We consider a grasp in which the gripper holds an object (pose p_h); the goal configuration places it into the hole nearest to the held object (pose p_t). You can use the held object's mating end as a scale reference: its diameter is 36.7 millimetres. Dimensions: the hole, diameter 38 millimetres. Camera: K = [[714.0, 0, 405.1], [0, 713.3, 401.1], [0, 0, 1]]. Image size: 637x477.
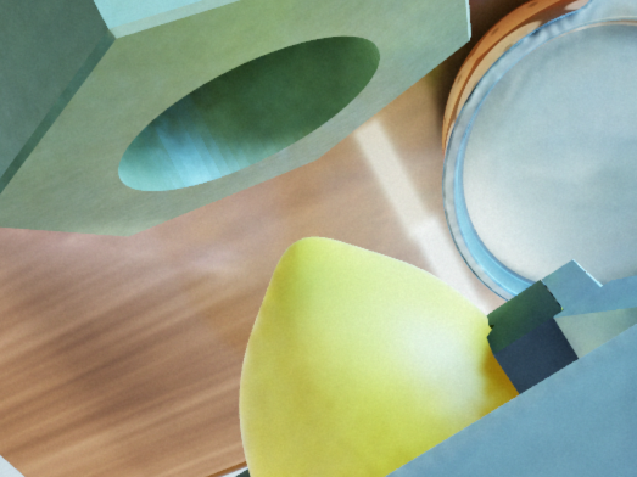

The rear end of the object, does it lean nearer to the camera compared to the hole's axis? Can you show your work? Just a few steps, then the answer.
If it were straight, the object would be seen about 82° from end-on
It's seen about 80° from end-on
Its rear end leans 82 - 80 = 2° nearer to the camera, so its leading end points further from the camera
So: Yes
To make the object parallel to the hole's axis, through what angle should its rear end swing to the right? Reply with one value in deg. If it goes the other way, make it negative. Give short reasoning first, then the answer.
Leading end at (298, 240)
30 mm back along its center line: (394, 436)
If it were straight, that would be at (397, 433)
The difference has a component of 3.5 px to the left
At about 7.09 px/mm, that's 3.5 / 7.09 = 0.5 mm
Its rear end leans asin(0.5 / 30) = 1° that way, so its leading end points to the right
So: 1
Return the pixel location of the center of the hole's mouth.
(253, 121)
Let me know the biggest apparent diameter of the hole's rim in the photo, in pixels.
288 px
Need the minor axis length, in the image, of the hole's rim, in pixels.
95 px
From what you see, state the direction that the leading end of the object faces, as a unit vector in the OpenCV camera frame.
[-0.44, -0.89, -0.08]
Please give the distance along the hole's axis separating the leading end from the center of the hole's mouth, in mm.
16.6 mm
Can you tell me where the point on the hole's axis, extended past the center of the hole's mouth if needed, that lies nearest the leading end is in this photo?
(311, 234)
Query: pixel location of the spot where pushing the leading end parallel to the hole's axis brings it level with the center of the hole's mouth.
(240, 128)
